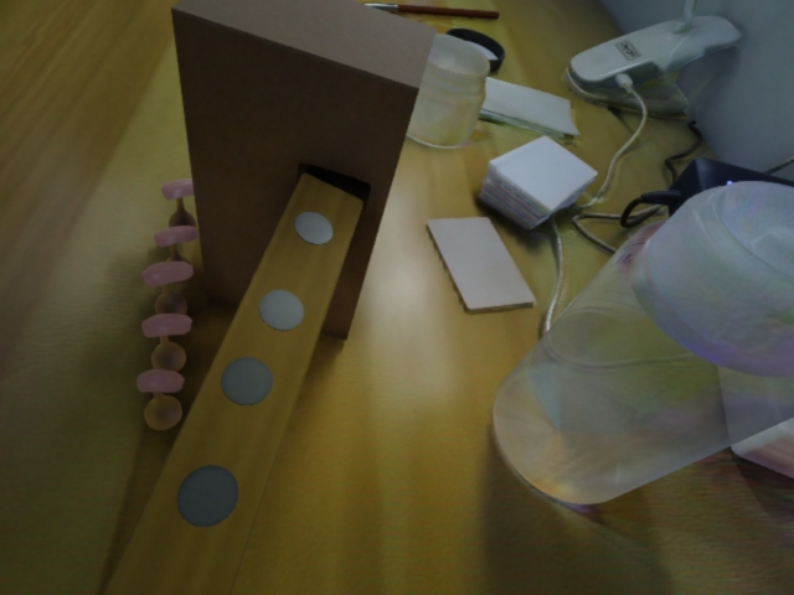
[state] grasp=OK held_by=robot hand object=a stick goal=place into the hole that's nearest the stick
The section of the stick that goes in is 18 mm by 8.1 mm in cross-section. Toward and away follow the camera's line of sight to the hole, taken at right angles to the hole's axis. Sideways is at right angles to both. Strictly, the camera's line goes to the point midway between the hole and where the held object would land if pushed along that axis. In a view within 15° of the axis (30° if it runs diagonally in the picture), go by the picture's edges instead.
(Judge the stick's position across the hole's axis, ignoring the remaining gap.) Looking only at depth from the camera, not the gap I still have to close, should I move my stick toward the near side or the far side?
Toward the far side.
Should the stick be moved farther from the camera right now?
Yes
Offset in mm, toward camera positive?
1.7 mm
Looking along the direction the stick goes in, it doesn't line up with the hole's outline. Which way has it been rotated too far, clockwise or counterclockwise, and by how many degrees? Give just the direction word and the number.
clockwise 12
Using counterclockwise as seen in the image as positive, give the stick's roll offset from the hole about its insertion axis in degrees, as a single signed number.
-12
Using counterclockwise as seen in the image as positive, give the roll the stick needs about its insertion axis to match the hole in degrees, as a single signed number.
12
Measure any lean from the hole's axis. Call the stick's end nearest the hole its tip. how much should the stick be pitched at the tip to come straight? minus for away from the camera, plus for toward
-4°
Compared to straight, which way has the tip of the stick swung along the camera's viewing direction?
Toward the camera
